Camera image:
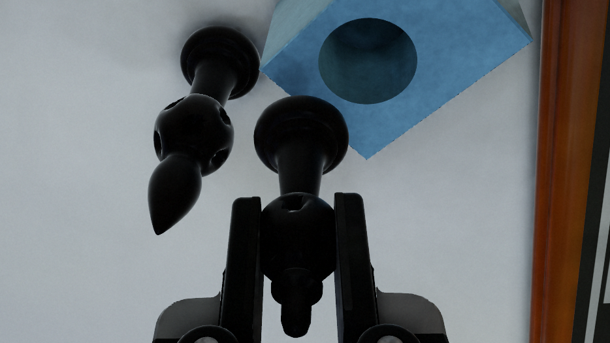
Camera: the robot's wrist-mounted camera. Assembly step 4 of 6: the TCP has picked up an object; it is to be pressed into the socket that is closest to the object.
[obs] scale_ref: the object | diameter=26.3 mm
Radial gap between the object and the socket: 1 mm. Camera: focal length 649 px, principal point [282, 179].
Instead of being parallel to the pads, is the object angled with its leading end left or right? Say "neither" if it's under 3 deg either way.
neither

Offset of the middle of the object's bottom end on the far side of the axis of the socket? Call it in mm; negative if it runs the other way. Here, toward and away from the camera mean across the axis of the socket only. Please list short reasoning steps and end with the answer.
Leading end at [301, 132], socket at [367, 63]
Gap along the axis ≈ 19.6 mm
Pushed straight in, it lands at [306, 93]
Its miss has a component of 35.0 px to the far side
Scale that way ≈ 2.93 px/mm
Offset = 35.0 / 2.93 = 11.9 mm
=> 11.9

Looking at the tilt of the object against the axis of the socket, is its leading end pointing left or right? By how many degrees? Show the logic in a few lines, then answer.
Leading end at [301, 132]
50 mm back along its center line: [297, 267]
If it were straight, that would be at [281, 266]
The difference has a component of 15.5 px right
At about 4.53 px/mm, that's 15.5 / 4.53 = 3.4 mm
Its tail end leans asin(3.4 / 50) = 4° that way, so its leading end points left
=> left, 4 deg

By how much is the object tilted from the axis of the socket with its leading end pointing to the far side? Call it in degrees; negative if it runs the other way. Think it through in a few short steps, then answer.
If it were straight, the object would be seen about 36° from end-on
It's seen about 37° from end-on
Its tail end leans 37 - 36 = 1° to the far side, so its leading end points to the near side
=> -1

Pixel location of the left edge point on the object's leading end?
[254, 130]

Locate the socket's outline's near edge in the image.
[372, 17]

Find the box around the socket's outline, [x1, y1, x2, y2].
[318, 17, 417, 104]

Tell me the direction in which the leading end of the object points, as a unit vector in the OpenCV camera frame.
[0.04, -0.65, 0.76]
